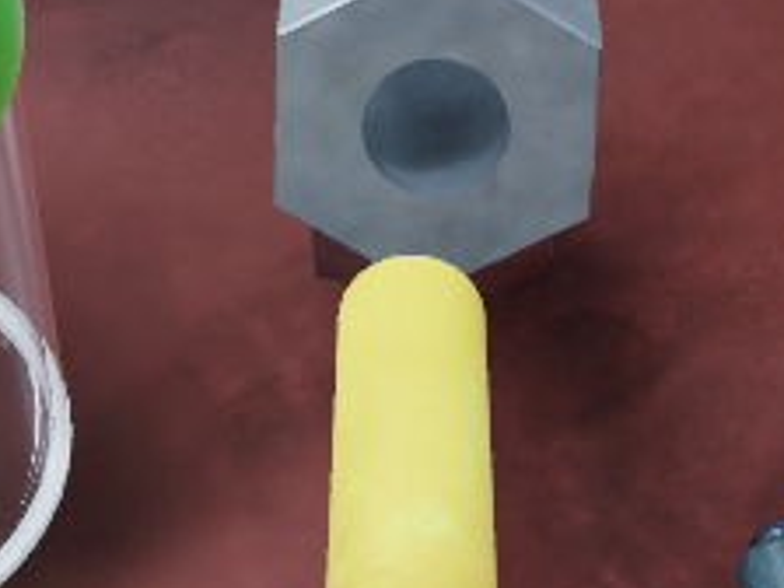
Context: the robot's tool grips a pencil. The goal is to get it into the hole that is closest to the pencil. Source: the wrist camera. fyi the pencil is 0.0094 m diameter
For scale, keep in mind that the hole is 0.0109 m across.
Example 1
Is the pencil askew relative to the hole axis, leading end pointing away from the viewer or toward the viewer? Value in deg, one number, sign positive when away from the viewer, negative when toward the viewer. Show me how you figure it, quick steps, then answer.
Leading end at (411, 320)
20 mm back along its center line: (411, 476)
If it were straight, that would be at (409, 469)
The difference has a component of 7.1 px away from the viewer
At about 14.9 px/mm, that's 7.1 / 14.9 = 0.5 mm
Its back end leans asin(0.5 / 20) = 1° that way, so its leading end points toward the viewer
Answer: -1
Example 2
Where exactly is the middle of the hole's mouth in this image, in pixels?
(435, 128)
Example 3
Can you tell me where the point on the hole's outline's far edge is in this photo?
(435, 196)
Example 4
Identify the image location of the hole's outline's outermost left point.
(361, 127)
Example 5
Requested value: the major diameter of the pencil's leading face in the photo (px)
146
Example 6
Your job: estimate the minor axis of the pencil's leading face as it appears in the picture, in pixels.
129
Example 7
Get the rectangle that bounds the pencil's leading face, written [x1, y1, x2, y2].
[338, 255, 484, 385]
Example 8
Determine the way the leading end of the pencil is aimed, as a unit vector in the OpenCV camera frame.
[-0.01, -0.50, 0.87]
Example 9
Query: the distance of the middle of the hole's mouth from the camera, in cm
23.1 cm
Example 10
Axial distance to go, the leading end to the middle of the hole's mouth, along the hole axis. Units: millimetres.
32.2 mm
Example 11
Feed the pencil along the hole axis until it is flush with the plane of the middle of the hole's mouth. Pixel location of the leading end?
(415, 128)
